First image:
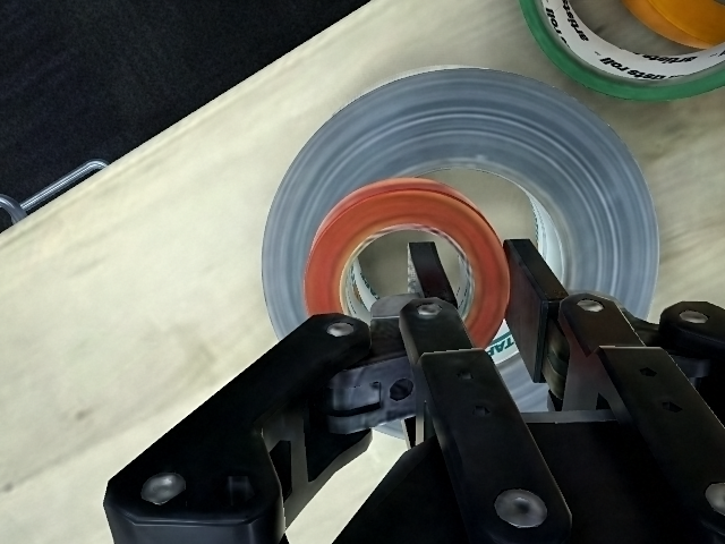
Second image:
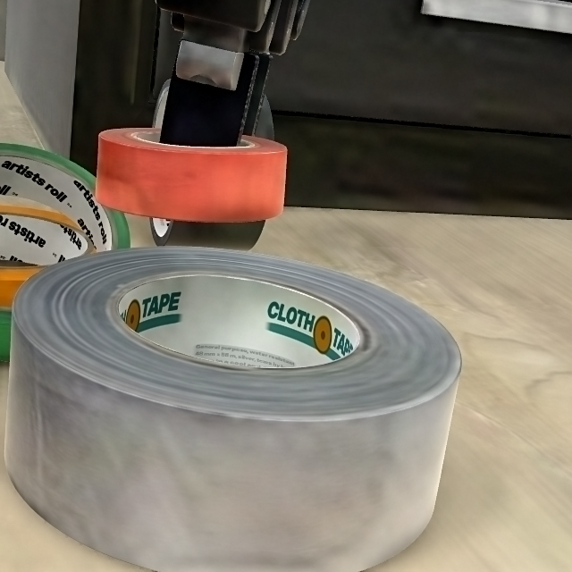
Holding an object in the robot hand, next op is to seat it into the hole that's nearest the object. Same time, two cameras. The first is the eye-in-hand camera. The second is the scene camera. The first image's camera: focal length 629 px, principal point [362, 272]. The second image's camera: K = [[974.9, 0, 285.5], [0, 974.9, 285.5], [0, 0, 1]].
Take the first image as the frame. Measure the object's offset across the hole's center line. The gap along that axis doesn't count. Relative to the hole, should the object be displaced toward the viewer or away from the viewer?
Away from the viewer
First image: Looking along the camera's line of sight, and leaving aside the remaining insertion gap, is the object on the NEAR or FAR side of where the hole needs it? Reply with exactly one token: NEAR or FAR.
NEAR
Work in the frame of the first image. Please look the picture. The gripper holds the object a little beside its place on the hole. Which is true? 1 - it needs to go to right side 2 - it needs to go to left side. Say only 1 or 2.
1
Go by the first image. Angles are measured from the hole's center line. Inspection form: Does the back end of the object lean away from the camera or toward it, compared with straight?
The back end leans 3.0° toward the camera.
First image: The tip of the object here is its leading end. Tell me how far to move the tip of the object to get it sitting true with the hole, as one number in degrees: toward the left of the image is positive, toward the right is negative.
-4.8°
